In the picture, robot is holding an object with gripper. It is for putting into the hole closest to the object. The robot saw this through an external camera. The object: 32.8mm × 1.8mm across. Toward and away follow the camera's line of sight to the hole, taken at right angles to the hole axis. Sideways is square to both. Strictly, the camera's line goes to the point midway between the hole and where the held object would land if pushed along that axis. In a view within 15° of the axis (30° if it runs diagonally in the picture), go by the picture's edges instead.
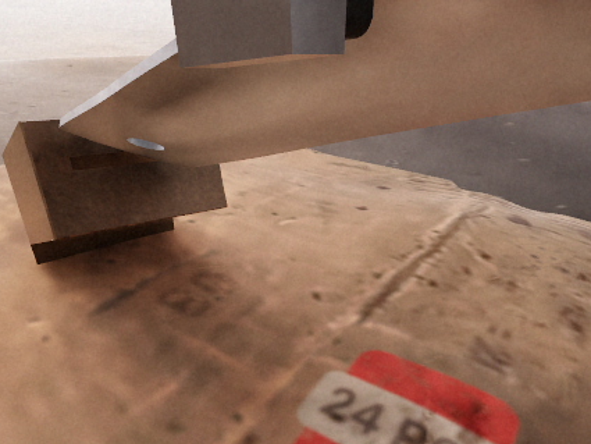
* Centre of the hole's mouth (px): (138, 156)
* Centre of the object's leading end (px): (127, 148)
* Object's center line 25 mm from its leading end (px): (165, 134)
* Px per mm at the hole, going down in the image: 4.3
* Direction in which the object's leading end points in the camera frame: [-0.55, -0.23, 0.81]
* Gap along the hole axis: 3 mm
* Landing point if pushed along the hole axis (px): (123, 150)
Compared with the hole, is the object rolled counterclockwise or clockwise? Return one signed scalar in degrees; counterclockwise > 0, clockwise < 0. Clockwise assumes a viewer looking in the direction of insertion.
-21
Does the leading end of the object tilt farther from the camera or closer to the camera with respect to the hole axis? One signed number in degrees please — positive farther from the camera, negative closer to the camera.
4
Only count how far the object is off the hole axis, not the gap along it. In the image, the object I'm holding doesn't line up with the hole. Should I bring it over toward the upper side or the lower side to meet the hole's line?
lower
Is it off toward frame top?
Yes
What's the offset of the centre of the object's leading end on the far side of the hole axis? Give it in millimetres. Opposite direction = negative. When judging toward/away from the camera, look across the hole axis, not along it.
-3
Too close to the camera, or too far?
Too close.
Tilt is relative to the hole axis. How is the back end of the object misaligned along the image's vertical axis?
Tilted down
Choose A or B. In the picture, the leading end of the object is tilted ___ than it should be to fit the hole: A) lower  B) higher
B
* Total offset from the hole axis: 4 mm
